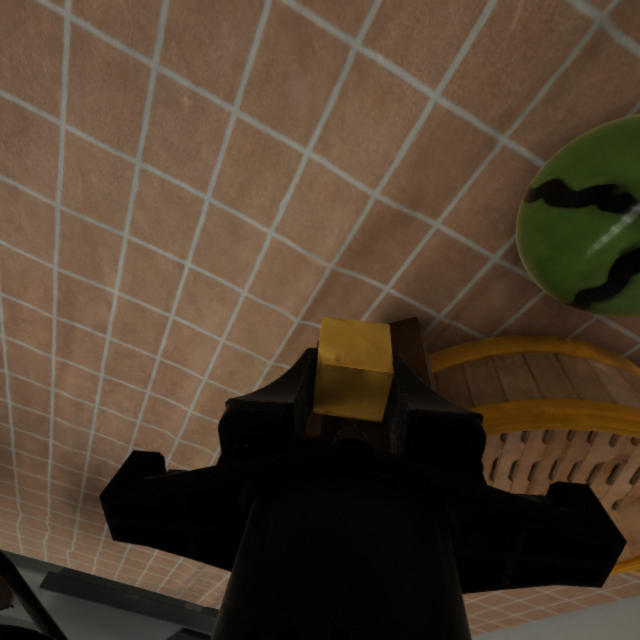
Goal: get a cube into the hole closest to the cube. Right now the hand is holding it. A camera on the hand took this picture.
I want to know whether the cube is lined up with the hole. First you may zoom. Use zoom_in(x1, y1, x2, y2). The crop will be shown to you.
zoom_in(260, 300, 410, 450)
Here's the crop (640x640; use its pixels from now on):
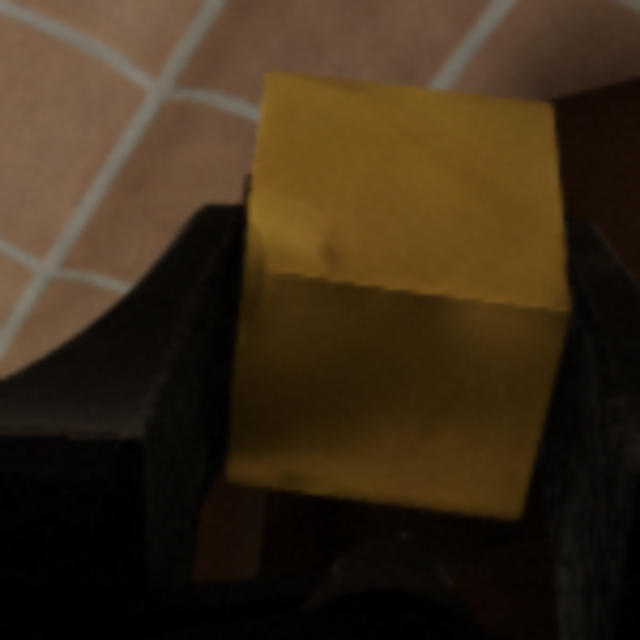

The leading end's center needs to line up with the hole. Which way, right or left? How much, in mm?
0 mm

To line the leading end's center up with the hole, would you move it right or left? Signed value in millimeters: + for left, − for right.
0

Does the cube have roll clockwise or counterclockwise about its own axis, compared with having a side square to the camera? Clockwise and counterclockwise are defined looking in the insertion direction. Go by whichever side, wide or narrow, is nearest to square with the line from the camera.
Counterclockwise

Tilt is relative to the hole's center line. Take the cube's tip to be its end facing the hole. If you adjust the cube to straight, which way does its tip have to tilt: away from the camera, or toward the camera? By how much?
Toward the camera, 10.0 degrees

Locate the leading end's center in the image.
[377, 390]

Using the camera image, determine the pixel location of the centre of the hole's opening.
[402, 437]

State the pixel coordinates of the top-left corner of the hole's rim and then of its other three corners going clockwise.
[280, 356], [536, 302], [553, 536], [256, 585]

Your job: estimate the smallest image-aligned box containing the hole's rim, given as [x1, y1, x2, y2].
[256, 302, 553, 585]

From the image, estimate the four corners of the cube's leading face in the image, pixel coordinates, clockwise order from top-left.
[253, 276], [510, 304], [521, 523], [225, 489]

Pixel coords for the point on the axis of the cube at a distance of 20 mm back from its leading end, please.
[397, 275]

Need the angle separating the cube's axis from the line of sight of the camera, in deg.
42.0

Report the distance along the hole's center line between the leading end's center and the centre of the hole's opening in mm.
9 mm

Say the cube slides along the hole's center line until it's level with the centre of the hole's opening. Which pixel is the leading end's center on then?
[402, 439]
